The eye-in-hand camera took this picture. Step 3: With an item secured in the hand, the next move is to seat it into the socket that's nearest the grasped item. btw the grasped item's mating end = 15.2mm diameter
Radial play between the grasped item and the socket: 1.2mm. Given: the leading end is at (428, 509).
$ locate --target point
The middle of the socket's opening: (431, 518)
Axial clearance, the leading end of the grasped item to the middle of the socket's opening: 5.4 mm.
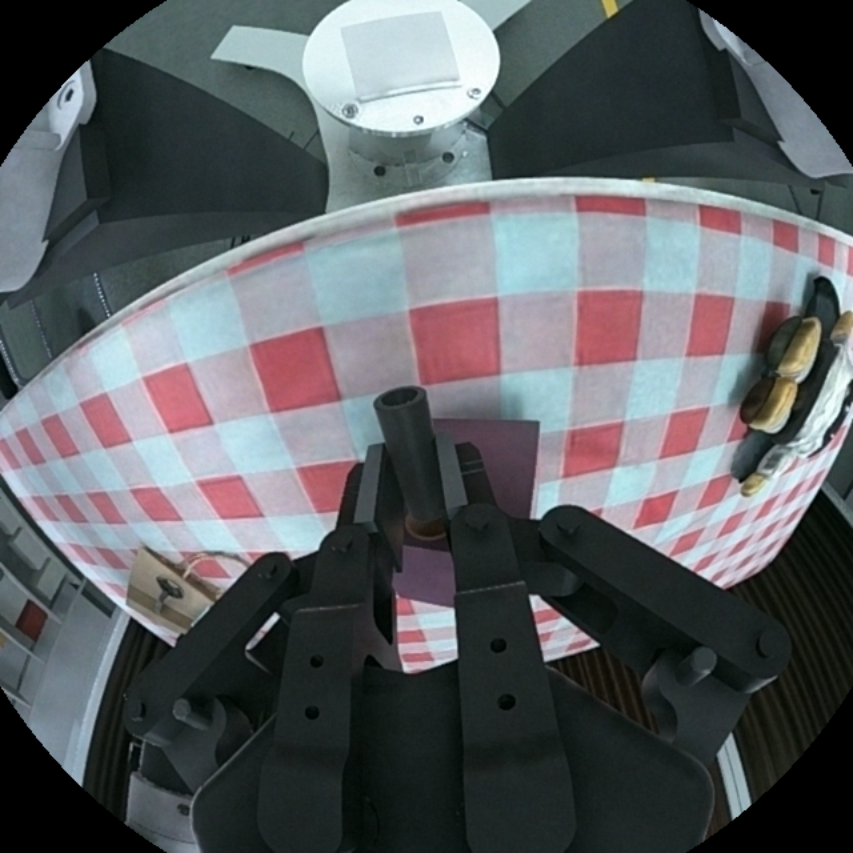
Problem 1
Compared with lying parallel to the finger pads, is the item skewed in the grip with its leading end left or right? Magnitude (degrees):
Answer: left, 0.4°
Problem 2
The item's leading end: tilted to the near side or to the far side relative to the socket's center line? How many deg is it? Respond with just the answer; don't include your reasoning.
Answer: near side, 4.8°
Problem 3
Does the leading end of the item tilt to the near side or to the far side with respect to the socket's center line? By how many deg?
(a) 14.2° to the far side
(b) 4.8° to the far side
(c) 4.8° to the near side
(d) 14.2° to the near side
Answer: c
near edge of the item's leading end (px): (432, 522)
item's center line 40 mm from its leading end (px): (403, 410)
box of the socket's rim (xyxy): [408, 501, 455, 537]
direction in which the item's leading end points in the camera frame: [0.19, 0.86, 0.48]
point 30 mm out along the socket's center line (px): (414, 456)
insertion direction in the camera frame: [0.19, 0.81, 0.55]
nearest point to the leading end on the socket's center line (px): (429, 508)
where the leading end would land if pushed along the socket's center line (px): (431, 518)
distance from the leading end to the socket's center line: 0 mm
